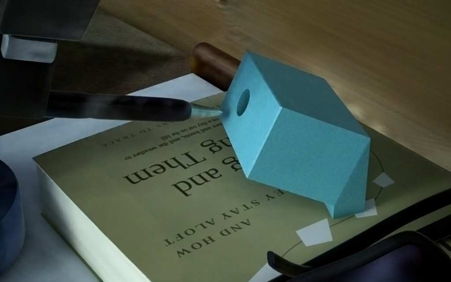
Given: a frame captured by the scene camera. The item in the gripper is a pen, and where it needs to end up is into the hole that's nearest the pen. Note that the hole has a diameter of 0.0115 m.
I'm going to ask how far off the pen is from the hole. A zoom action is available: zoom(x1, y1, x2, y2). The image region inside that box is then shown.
zoom(140, 40, 280, 180)
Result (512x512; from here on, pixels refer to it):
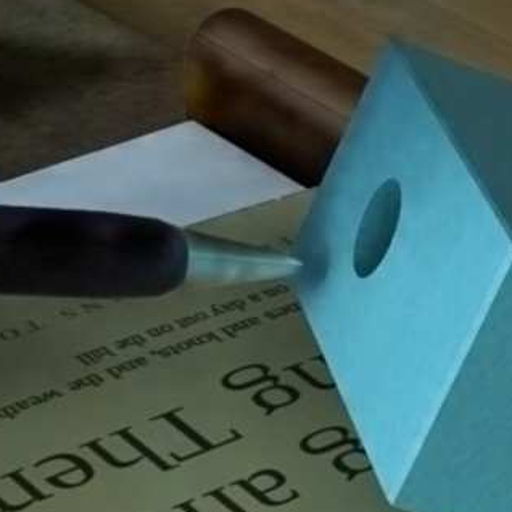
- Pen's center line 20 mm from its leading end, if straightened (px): [142, 211]
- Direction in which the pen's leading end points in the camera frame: [0.93, 0.04, 0.35]
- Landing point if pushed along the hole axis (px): [328, 274]
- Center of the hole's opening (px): [377, 228]
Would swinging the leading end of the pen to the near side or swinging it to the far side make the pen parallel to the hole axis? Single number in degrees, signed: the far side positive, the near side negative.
-2.6
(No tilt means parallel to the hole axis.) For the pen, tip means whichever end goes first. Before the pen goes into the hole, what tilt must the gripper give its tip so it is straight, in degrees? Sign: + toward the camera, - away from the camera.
+2.6°
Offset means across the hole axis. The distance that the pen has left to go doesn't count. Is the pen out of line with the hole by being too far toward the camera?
No
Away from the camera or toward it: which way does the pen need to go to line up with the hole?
toward
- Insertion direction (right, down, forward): [0.90, 0.29, 0.33]
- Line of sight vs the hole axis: 70.1°
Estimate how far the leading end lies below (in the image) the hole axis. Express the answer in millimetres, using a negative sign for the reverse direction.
6.6
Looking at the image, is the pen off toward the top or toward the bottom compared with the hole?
It's off toward the bottom of the image.
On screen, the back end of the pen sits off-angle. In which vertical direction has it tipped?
Down
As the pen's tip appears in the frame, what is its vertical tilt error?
Tip tilted up
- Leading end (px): [304, 266]
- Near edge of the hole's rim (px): [394, 233]
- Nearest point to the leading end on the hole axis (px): [353, 219]
